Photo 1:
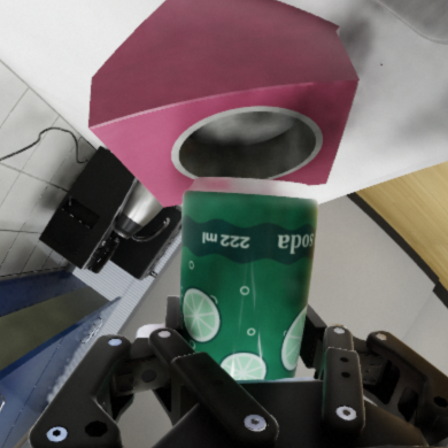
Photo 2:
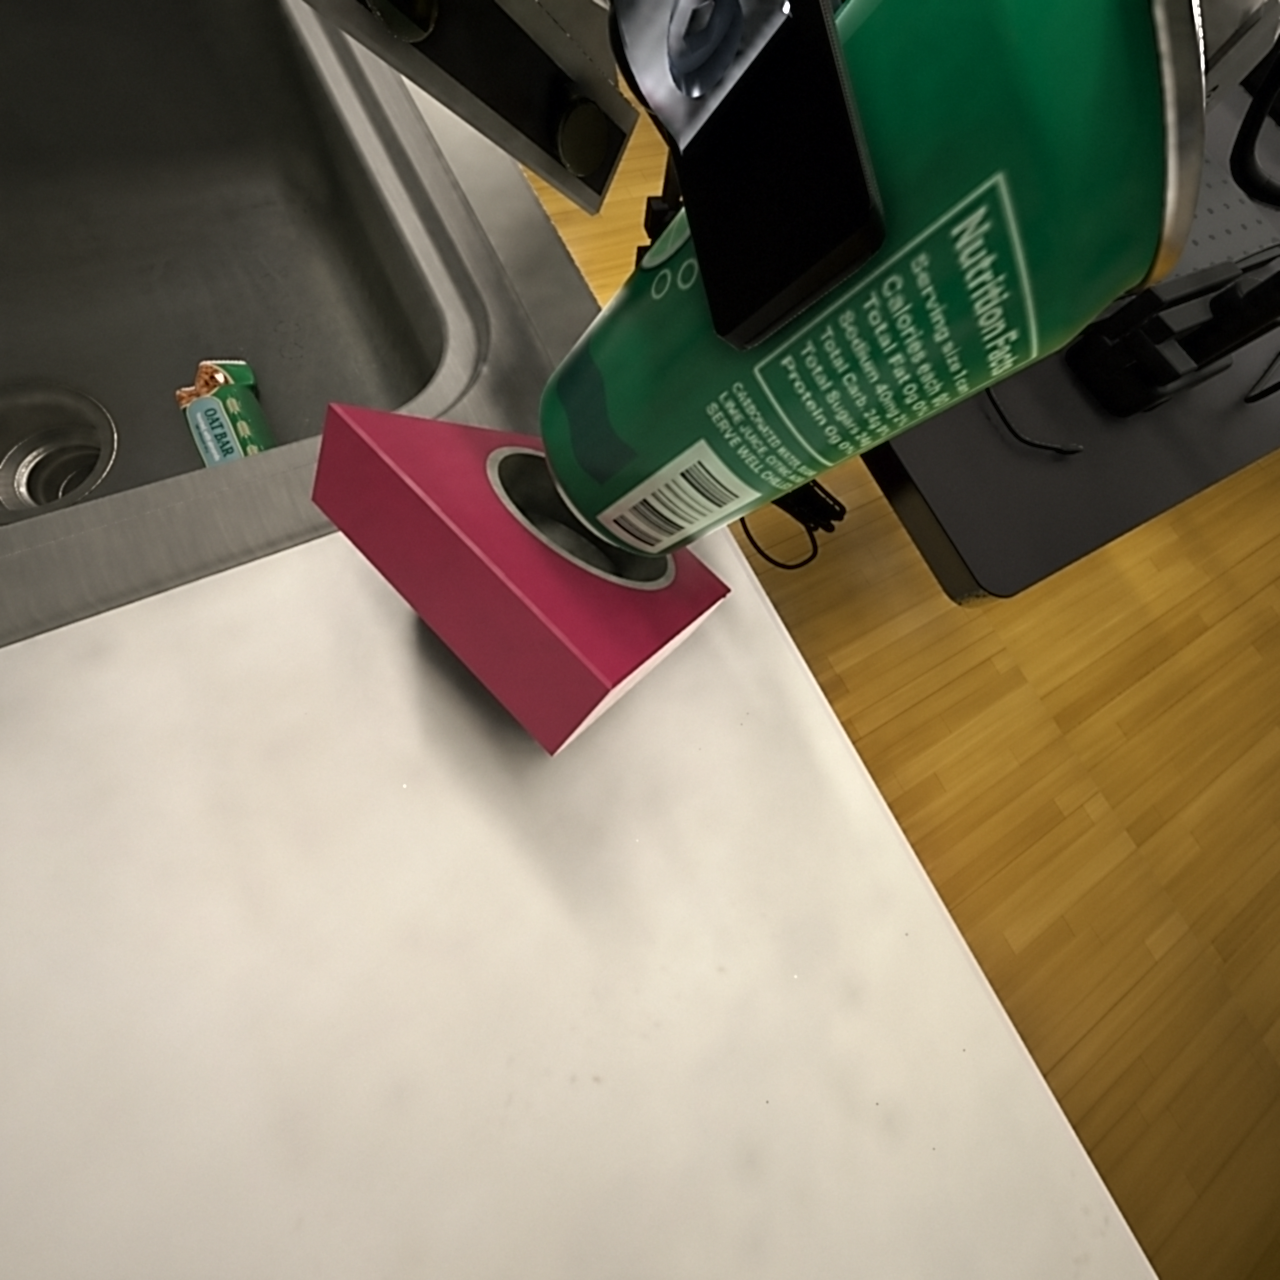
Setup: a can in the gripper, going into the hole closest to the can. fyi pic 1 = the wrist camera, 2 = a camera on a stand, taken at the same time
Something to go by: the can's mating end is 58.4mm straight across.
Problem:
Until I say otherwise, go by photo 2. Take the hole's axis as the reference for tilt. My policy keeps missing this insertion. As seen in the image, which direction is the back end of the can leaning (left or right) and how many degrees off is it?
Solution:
Right, 15 degrees
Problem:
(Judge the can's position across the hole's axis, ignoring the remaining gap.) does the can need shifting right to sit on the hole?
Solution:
yes
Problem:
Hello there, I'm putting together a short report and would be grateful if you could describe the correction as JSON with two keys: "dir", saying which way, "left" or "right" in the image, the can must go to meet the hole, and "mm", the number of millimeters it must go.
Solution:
{"dir": "right", "mm": 0.9}
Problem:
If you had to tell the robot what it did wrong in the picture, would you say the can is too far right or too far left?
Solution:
I'd say it's too far left.
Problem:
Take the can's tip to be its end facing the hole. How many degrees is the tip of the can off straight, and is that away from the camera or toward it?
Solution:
21°, away from the camera
